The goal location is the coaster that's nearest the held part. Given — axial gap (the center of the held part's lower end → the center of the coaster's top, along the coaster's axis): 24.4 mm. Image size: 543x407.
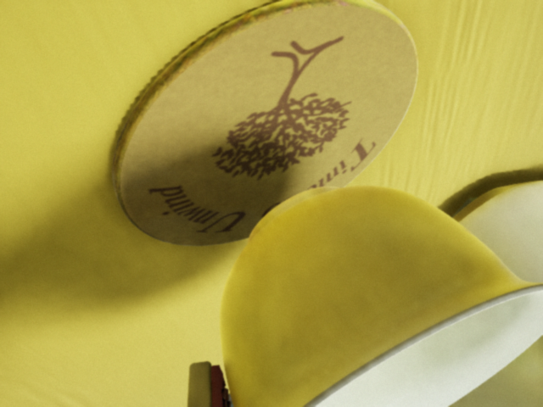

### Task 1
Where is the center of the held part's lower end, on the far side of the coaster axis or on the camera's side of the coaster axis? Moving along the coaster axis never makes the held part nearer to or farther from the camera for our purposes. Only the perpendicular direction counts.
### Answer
Far side
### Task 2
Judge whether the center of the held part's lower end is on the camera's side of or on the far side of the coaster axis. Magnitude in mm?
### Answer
5 mm to the far side
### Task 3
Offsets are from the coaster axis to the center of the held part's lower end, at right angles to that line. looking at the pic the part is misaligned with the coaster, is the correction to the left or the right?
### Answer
to the right
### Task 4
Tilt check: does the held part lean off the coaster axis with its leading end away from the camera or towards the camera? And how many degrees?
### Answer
1 degree away
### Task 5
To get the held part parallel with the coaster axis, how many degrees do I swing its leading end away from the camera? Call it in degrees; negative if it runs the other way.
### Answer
-1
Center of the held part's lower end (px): (299, 225)
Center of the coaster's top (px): (277, 144)
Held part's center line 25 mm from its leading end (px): (342, 297)
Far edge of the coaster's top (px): (315, 209)
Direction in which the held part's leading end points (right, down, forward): [-0.44, -0.74, 0.51]
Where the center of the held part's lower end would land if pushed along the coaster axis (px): (262, 164)
